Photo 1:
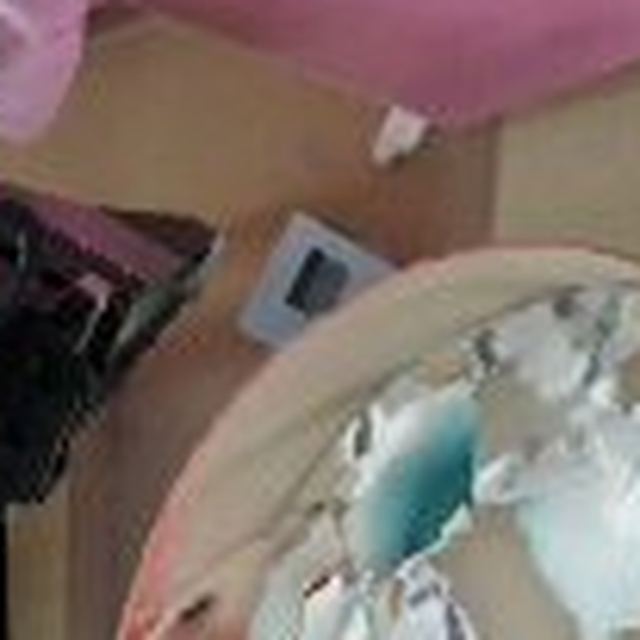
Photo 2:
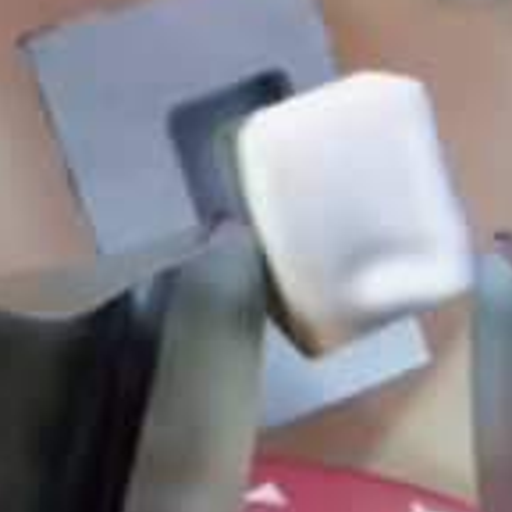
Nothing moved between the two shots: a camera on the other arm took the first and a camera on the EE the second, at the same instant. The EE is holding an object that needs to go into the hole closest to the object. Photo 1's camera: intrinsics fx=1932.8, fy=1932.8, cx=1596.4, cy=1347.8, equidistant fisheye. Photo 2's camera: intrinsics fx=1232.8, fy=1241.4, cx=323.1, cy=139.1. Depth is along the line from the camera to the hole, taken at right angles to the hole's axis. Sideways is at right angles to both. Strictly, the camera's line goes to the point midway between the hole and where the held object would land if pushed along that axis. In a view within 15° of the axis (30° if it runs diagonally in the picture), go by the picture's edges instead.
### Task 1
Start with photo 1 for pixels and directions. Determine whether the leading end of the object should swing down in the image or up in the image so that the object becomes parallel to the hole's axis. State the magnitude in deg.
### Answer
0 degrees

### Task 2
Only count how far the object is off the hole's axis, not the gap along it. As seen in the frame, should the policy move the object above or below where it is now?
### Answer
Above

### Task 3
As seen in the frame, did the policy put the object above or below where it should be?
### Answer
Below

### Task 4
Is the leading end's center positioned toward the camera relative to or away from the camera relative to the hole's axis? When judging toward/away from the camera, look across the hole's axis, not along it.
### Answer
away

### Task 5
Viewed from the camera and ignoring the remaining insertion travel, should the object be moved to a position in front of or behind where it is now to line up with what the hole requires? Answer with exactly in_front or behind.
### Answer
in_front

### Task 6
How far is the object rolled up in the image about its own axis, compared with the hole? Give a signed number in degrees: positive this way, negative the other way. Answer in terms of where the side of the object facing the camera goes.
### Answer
-1
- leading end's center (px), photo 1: (192, 261)
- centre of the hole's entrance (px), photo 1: (318, 286)
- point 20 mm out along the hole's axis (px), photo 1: (279, 276)
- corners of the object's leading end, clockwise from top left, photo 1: (187, 219), (226, 244), (197, 303), (158, 277)
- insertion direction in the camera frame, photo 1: [0.05, -0.29, 0.96]
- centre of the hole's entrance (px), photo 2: (247, 159)
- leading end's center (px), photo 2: (325, 198)
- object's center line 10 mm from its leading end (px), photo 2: (350, 211)
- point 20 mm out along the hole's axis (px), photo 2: (276, 174)
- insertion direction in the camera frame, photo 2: [-0.25, -0.08, 0.96]
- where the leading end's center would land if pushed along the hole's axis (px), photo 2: (225, 148)
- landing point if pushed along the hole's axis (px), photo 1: (309, 290)
